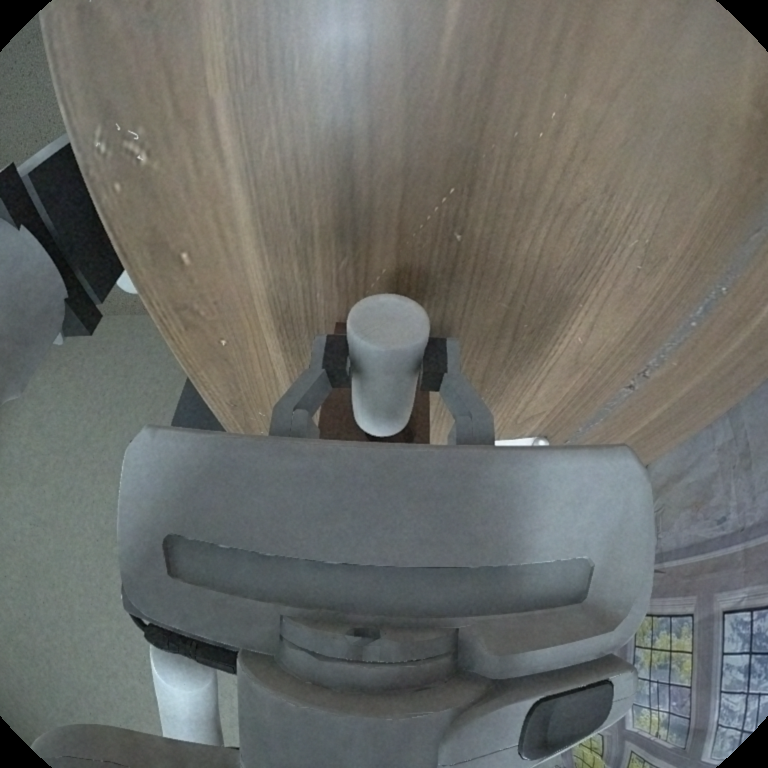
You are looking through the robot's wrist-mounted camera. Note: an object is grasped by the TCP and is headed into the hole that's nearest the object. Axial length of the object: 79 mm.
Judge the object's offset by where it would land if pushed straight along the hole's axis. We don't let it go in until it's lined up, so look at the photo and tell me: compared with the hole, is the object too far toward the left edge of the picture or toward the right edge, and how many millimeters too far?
Toward the left edge, 6.0 mm

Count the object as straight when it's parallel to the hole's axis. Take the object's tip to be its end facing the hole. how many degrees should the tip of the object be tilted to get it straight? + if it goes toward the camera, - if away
+2°
